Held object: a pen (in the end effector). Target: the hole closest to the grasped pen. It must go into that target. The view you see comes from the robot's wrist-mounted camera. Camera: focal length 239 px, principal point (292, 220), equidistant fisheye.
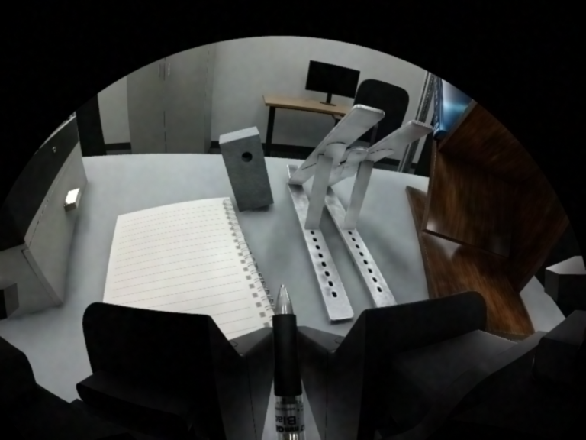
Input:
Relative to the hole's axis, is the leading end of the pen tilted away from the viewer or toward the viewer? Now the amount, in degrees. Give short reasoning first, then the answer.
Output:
If it were straight, the pen would be seen about 53° from end-on
It's seen about 70° from end-on
Its tail end leans 70 - 53 = 17° away from the viewer, so its leading end points toward the viewer
Answer: 17 degrees toward

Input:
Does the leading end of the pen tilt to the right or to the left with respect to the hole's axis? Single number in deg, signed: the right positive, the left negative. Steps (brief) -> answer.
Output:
Leading end at (282, 282)
50 mm back along its center line: (287, 387)
If it were straight, that would be at (312, 381)
The difference has a component of 26.8 px to the left
At about 2.51 px/mm, that's 26.8 / 2.51 = 10.7 mm
Its tail end leans asin(10.7 / 50) = 12° that way, so its leading end points to the right
Answer: 12

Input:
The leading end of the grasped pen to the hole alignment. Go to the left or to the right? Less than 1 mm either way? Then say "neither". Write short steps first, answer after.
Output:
Leading end at (282, 282), hole at (246, 157)
Gap along the axis ≈ 164.1 mm
Pushed straight in, it lands at (249, 157)
Its miss has a component of 2.6 px to the right
Scale that way ≈ 0.96 px/mm
Offset = 2.6 / 0.96 = 2.7 mm
Answer: left

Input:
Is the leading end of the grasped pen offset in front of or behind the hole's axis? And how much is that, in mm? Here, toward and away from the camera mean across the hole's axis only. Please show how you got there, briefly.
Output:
Leading end at (282, 282), hole at (246, 157)
Gap along the axis ≈ 164.1 mm
Pushed straight in, it lands at (249, 157)
Its miss has a component of 0.5 px away from the viewer
Scale that way ≈ 0.88 px/mm
Offset = 0.5 / 0.88 = 0.6 mm
Answer: 0.6 mm behind

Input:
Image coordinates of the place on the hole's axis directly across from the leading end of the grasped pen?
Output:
(277, 283)
